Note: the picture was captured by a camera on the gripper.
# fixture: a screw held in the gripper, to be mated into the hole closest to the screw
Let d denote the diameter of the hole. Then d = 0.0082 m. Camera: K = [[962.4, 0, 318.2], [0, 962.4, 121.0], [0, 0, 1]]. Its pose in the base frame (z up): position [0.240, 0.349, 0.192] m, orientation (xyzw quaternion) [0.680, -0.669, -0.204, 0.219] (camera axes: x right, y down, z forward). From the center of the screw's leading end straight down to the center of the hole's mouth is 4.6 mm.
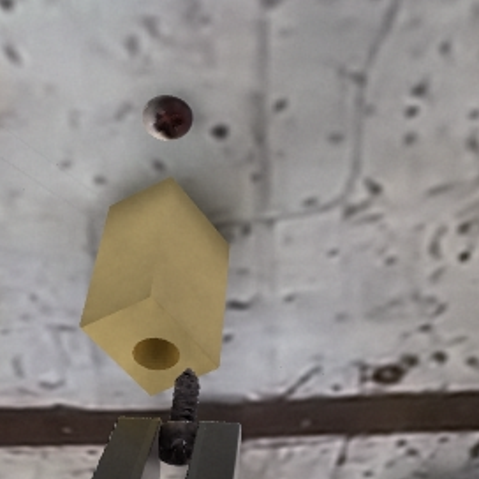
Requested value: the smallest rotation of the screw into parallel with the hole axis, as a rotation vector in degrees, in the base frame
[0, -1, 0]

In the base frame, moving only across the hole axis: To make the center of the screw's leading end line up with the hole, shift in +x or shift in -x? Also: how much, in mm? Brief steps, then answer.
Move right ≈ -5.9 mm, along [-0.16, -0.99, 0.00]
Move away from the camera ≈ 2.2 mm, along [-0.99, 0.16, 0.00]
x: -5.9 × -0.16 + 2.2 × -0.99 = -1.2 mm
Final answer: -x, 1.2 mm

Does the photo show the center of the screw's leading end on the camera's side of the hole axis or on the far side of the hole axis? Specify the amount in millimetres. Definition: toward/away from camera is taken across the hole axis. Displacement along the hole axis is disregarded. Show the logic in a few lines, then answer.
Leading end at (188, 370), hole at (156, 354)
Gap along the axis ≈ 4.6 mm
Pushed straight in, it lands at (190, 349)
Its miss has a component of 8.5 px towards the camera
Scale that way ≈ 3.9 px/mm
Offset = 8.5 / 3.9 = 2.2 mm
Final answer: Camera's side, 2.2 mm

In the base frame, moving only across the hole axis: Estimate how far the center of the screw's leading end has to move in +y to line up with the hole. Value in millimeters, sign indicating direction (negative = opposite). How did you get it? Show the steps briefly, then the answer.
Move right ≈ -5.9 mm, along [-0.16, -0.99, 0.00]
Move away from the camera ≈ 2.2 mm, along [-0.99, 0.16, 0.00]
y: -5.9 × -0.99 + 2.2 × 0.16 = 6.2 mm
Final answer: 6.2

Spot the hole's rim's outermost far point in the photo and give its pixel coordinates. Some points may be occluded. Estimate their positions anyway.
(154, 370)

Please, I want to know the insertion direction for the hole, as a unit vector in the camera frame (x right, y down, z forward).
[-0.02, -0.57, 0.82]

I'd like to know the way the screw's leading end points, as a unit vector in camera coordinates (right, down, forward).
[-0.01, -0.56, 0.83]

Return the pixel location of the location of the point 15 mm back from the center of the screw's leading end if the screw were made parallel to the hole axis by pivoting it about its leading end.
(179, 444)

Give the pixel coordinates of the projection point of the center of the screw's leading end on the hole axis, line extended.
(152, 375)
